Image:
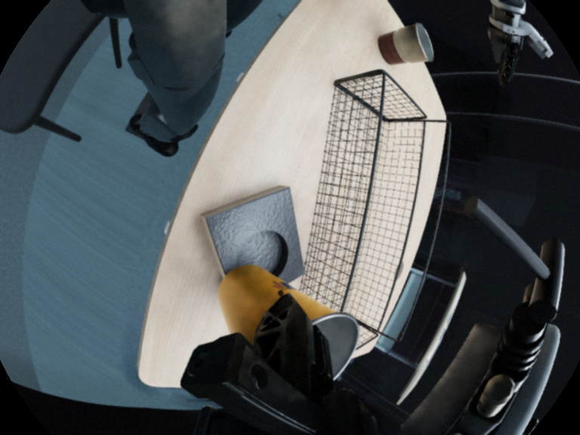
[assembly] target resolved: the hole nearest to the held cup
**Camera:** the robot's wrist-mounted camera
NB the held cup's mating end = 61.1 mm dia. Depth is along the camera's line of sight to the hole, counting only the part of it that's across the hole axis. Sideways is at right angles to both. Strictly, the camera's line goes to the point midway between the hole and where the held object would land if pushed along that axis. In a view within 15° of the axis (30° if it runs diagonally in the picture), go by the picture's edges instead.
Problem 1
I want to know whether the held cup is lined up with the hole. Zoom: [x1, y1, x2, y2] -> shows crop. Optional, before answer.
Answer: [130, 200, 310, 380]
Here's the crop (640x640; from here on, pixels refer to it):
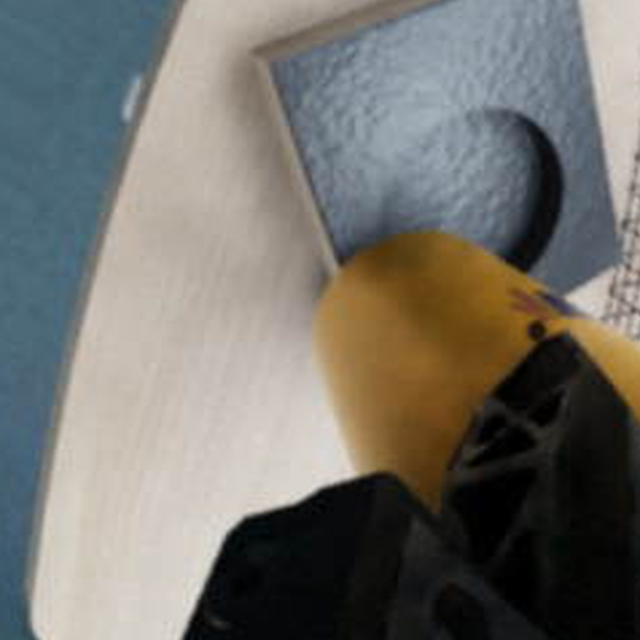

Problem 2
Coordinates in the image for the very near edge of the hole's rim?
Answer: (410, 146)

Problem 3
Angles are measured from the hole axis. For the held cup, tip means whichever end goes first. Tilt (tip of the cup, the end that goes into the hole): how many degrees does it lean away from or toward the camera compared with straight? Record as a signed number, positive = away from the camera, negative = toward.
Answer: 4°

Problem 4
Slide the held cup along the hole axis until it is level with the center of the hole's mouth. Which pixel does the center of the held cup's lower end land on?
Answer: (404, 316)

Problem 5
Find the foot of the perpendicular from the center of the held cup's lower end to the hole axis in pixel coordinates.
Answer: (483, 216)

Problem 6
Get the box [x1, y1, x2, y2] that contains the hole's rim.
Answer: [377, 108, 563, 308]

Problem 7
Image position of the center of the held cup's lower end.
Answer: (410, 323)

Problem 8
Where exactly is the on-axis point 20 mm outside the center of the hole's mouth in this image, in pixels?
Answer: (514, 238)

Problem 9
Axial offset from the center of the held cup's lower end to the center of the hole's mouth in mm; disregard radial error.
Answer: 3.8 mm

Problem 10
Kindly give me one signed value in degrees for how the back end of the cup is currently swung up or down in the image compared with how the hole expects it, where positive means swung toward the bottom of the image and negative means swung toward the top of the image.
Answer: +3°

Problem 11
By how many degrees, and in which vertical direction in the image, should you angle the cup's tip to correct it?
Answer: 3° down

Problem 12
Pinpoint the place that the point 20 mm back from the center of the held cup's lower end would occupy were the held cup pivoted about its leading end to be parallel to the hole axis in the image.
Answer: (443, 357)

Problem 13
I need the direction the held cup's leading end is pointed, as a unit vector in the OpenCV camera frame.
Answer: [-0.53, -0.20, 0.82]

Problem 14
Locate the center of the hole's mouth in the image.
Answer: (476, 212)

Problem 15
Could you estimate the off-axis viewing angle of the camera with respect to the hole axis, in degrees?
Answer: 38
